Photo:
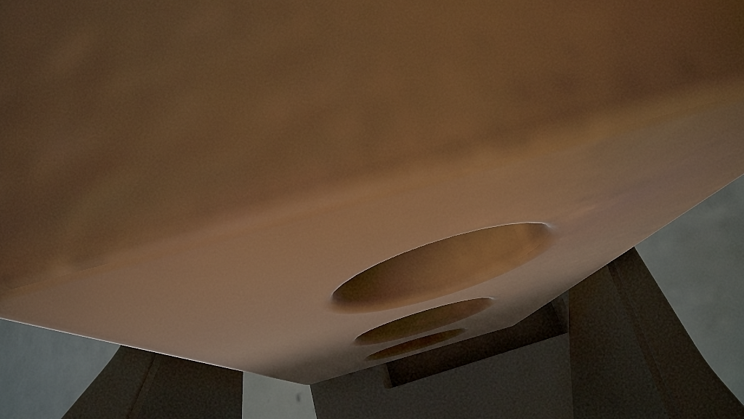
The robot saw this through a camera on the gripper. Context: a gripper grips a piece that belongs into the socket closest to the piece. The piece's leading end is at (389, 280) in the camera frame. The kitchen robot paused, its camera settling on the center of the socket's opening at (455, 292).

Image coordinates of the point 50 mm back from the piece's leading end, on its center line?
(387, 207)
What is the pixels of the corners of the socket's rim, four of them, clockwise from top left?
(349, 259), (518, 202), (576, 329), (385, 390)
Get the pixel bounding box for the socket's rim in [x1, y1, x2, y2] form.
[349, 202, 576, 390]
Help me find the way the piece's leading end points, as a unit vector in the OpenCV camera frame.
[0.04, 0.38, 0.93]
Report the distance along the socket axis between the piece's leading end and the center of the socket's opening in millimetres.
Can't tell exactly when looking along the axis: probably 8 to 24 mm. A side view would help.
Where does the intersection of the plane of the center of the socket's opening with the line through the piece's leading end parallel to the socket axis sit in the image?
(400, 295)
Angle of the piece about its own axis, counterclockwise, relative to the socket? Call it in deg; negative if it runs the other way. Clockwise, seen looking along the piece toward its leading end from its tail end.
-1
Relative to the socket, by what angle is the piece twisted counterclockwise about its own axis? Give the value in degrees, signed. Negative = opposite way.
-1
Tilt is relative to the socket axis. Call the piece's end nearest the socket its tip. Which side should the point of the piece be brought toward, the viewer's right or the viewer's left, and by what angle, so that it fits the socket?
The viewer's right, 9°
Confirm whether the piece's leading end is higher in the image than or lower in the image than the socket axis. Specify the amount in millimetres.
0 mm
